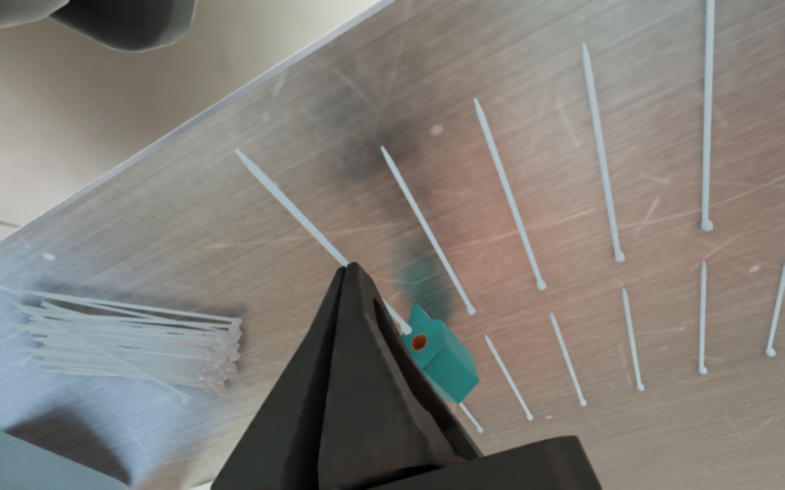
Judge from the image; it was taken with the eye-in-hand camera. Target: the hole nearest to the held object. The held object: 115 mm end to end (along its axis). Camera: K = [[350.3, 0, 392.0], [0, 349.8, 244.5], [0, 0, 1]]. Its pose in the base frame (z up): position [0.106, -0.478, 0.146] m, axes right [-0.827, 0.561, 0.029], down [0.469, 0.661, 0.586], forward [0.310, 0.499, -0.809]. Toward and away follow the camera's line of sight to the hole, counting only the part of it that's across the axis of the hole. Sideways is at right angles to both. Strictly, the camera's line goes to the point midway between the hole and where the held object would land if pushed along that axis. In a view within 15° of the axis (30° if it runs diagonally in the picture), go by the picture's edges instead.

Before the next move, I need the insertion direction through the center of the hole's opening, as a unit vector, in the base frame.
[0.00, 1.00, 0.00]
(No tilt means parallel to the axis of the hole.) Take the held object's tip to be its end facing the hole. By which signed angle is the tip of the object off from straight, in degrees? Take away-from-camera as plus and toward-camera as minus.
+16°
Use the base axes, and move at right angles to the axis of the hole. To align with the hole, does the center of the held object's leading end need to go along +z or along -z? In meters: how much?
0.0028 m -z
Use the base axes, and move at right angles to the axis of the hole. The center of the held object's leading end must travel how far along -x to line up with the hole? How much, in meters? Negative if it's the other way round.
-0.0018
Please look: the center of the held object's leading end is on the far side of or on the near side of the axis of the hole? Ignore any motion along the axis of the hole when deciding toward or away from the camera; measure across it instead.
Near side
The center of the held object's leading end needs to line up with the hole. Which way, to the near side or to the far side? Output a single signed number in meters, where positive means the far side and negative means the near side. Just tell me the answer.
0.0034
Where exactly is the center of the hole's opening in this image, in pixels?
(419, 342)
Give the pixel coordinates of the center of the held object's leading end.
(408, 331)
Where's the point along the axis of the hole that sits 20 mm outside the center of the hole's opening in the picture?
(397, 320)
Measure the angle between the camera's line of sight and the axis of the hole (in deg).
46
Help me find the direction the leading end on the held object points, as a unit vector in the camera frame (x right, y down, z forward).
[0.41, 0.57, 0.71]
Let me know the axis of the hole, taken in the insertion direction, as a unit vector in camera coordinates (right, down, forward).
[0.56, 0.66, 0.50]
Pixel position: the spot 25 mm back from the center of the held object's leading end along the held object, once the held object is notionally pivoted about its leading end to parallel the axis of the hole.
(378, 301)
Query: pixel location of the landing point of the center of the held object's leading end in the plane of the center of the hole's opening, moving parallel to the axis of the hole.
(422, 345)
